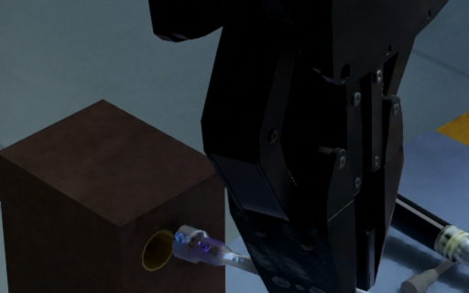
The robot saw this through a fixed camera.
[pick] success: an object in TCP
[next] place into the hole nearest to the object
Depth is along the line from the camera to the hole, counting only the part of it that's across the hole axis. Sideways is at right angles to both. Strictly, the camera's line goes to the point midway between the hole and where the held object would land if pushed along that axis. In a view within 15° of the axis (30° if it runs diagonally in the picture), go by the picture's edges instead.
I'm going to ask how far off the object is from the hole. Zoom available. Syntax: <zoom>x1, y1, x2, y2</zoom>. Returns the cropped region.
<zoom>110, 133, 270, 293</zoom>
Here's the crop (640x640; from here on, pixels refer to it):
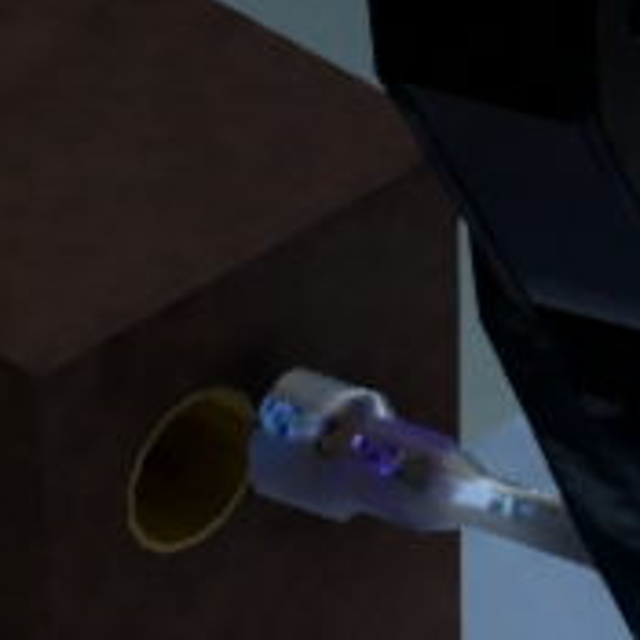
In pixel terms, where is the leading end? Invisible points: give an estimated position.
(284, 431)
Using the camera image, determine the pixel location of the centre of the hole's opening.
(193, 470)
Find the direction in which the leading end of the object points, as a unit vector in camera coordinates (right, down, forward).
[-0.85, -0.26, 0.46]
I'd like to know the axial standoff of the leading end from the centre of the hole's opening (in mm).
4 mm
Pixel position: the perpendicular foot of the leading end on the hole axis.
(230, 492)
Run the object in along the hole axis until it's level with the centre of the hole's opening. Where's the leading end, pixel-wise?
(247, 410)
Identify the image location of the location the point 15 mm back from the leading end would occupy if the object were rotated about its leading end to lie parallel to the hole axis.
(420, 512)
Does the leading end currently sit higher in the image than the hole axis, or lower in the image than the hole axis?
higher
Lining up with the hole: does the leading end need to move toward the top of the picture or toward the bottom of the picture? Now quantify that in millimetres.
down, 6 mm
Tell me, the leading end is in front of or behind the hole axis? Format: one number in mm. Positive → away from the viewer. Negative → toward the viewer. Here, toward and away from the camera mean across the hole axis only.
2
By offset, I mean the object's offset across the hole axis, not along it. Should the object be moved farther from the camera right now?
No
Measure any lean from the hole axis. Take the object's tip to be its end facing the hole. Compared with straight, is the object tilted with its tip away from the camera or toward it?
It's tilted with its tip toward the camera.
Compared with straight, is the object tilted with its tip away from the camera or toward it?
It's tilted with its tip toward the camera.
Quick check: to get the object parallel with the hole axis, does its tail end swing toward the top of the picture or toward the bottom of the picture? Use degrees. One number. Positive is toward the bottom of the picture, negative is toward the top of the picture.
10.5
